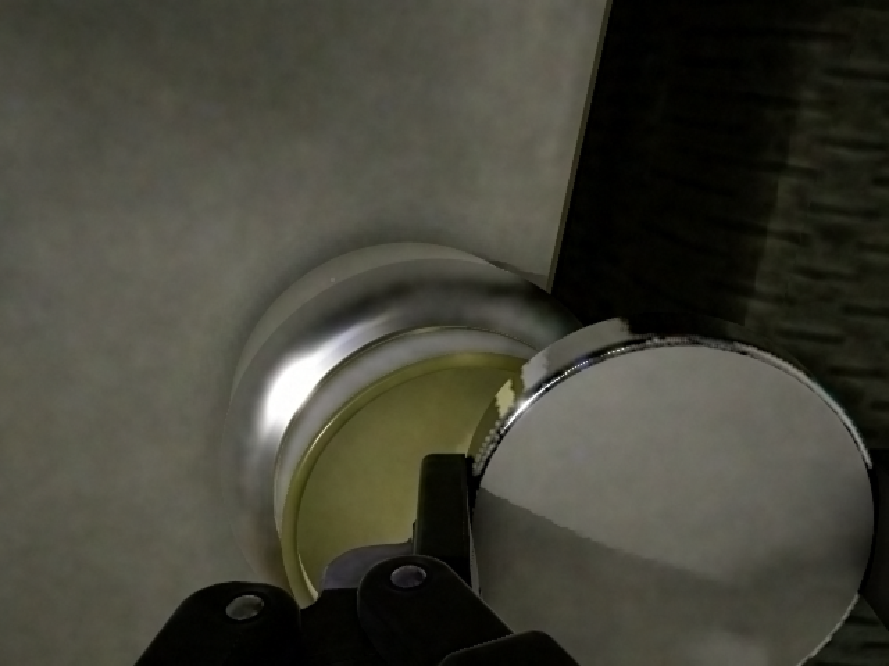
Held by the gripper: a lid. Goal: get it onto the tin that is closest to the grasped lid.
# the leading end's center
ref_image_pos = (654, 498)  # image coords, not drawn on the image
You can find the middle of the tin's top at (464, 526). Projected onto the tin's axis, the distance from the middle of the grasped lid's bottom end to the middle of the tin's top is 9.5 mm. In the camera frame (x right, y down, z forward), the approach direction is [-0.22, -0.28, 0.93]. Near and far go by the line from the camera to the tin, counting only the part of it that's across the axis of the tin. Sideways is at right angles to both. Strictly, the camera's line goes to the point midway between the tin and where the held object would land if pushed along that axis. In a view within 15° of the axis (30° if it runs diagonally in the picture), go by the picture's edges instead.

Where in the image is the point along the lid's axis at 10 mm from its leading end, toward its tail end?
(666, 526)
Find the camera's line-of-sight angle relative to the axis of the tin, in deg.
31°
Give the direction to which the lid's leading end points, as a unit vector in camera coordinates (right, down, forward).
[0.02, -0.27, 0.96]
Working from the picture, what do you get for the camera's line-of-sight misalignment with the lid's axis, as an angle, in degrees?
27°
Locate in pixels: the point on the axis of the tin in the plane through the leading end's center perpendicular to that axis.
(478, 553)
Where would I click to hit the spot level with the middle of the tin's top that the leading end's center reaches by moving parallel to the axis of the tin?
(631, 474)
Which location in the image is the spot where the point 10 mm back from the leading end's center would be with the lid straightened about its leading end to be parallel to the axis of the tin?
(681, 526)
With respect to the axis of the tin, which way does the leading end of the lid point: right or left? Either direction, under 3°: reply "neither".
right
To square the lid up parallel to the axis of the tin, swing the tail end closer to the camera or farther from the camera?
farther
